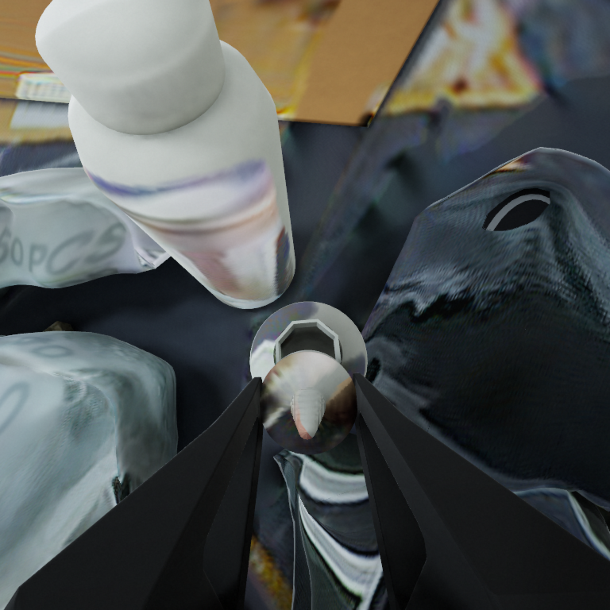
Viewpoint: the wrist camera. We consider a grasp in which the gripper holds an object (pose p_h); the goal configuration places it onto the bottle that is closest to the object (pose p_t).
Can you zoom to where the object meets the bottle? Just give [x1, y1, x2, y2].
[160, 220, 460, 520]
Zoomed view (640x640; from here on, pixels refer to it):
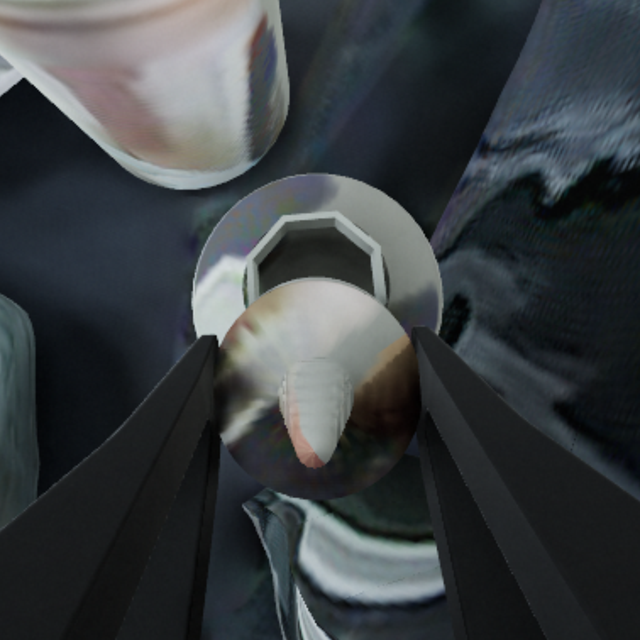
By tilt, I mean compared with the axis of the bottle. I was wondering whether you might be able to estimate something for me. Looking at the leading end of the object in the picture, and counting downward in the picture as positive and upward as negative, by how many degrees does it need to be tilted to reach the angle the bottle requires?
+11°
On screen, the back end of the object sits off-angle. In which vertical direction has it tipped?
Down
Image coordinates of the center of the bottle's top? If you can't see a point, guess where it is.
(315, 279)
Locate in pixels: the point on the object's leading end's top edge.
(316, 276)
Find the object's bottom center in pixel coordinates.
(316, 371)
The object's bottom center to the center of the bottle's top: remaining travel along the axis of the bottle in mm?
Unclear when looking along the axis: roughly 0 to 11 mm. A side view would settle it.
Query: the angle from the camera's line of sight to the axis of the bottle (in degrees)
6
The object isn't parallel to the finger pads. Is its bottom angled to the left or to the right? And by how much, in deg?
1 degree right
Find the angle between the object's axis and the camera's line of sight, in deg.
13
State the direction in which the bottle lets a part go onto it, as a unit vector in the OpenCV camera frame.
[0.02, 0.28, 0.96]
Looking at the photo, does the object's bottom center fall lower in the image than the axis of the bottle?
Yes
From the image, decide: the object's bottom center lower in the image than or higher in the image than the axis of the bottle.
Lower
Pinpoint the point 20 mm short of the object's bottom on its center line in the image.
(315, 401)
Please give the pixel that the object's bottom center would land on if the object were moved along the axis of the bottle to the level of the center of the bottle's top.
(316, 370)
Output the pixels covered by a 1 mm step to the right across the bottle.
4.7
